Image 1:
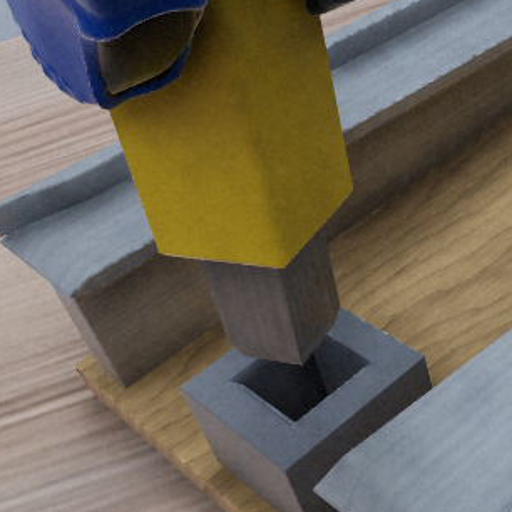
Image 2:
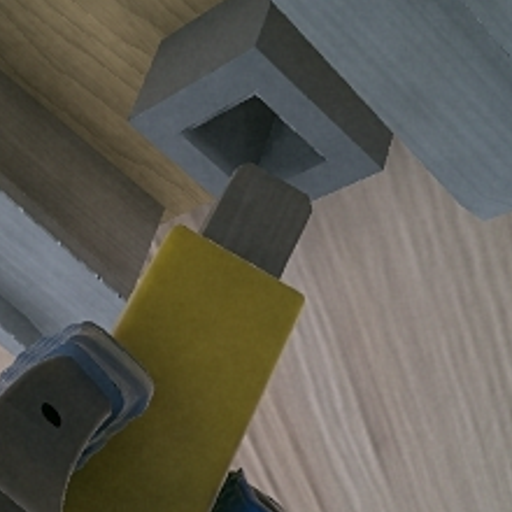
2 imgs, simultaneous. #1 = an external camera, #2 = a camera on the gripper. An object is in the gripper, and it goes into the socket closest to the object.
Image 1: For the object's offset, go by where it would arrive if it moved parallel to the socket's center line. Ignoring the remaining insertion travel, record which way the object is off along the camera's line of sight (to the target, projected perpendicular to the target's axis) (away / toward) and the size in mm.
Toward, 5.3 mm
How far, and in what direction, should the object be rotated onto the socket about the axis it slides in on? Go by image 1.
24 degrees clockwise
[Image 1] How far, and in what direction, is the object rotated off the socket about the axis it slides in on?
24 degrees counterclockwise
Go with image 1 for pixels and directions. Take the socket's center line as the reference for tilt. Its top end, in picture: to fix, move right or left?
left
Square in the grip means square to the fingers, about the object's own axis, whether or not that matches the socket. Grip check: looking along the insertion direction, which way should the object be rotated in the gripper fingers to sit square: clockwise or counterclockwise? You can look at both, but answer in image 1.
Clockwise
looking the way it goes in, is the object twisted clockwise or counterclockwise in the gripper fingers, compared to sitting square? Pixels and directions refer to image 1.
counterclockwise
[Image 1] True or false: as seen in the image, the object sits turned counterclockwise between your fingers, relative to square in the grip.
True
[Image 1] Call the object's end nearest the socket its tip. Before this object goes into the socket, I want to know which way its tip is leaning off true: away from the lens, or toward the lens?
Toward the lens
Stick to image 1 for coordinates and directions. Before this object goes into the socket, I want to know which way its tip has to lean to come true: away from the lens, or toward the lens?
Away from the lens
